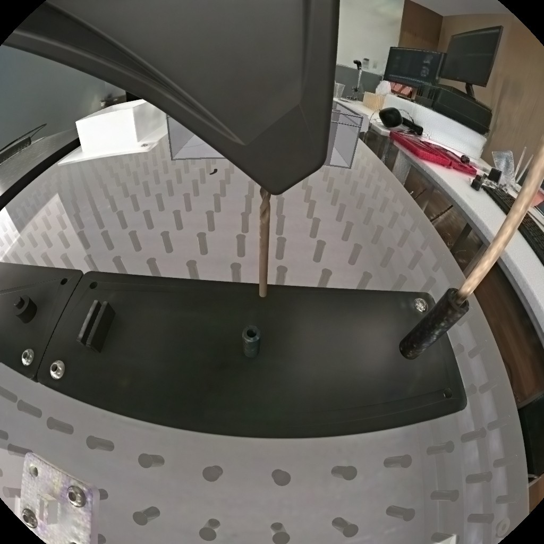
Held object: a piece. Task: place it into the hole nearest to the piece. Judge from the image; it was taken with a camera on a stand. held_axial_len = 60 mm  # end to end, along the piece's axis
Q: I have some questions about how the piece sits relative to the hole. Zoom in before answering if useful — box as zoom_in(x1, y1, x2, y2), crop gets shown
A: zoom_in(170, 210, 330, 370)
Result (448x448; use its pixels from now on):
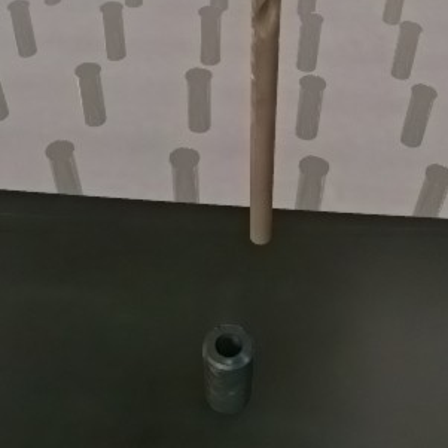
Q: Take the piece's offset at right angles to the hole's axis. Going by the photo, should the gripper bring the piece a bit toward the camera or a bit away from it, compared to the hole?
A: A bit toward the camera, 5.1 mm.
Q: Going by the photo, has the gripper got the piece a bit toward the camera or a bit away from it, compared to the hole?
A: A bit away from the camera, 5.1 mm.
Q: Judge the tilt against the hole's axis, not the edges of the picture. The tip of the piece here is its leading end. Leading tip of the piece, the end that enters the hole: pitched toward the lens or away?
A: Away
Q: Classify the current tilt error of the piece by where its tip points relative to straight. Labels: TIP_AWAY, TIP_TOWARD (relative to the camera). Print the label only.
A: TIP_AWAY
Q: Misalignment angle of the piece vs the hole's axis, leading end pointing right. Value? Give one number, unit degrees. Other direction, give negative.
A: 2
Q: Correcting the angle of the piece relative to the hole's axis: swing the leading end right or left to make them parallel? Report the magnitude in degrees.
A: Left, 2°
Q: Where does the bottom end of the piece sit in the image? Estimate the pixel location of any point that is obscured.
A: (260,237)
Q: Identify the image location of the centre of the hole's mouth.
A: (228,345)
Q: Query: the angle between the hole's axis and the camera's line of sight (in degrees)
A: 28°
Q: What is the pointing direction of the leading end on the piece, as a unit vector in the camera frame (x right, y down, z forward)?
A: [-0.04, 0.65, 0.76]
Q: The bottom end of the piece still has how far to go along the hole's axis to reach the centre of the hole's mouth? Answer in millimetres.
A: 15.7 mm
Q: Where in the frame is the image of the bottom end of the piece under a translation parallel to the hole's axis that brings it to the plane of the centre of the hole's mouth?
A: (254,311)
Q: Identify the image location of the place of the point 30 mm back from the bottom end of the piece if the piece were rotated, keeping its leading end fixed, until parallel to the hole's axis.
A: (279,3)
